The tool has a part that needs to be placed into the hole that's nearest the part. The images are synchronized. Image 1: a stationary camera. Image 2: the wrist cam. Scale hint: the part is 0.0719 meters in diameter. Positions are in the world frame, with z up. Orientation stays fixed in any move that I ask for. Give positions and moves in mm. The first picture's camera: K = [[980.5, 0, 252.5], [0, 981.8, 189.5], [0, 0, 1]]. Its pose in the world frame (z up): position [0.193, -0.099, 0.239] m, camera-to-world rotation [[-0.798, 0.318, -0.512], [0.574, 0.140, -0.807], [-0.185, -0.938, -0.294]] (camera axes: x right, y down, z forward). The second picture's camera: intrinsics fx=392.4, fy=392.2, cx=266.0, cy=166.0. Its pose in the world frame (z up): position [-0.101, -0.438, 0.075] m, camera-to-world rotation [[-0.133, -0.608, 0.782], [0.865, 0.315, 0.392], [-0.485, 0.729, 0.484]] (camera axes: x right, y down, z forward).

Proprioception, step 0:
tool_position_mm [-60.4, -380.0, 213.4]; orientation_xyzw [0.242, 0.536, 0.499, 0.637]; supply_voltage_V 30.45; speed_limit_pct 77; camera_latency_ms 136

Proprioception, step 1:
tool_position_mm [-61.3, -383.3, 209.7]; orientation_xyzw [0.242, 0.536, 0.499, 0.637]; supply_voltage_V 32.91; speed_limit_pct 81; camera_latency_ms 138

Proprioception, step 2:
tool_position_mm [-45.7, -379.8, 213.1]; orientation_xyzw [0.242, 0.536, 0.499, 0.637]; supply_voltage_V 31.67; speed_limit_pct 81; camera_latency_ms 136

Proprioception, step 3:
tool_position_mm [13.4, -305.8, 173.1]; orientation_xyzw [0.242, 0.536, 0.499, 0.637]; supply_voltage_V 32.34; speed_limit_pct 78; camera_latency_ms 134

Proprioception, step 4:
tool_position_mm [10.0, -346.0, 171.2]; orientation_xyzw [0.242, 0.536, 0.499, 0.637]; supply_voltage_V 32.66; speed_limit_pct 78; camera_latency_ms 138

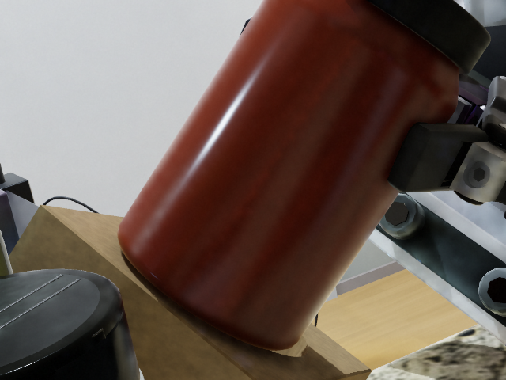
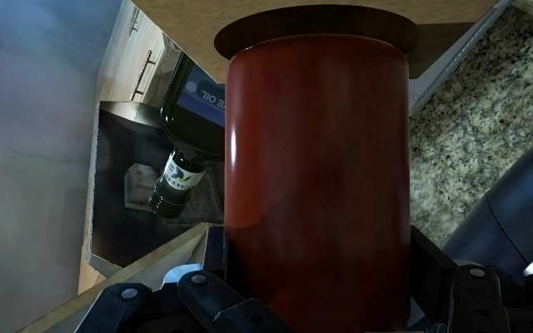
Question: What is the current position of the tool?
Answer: [10.0, -346.0, 171.2]
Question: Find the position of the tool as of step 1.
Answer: [-61.3, -383.3, 209.7]
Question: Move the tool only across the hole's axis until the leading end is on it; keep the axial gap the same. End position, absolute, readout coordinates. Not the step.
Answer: [-2.2, -354.2, 164.0]
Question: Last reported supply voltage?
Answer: 32.66 V
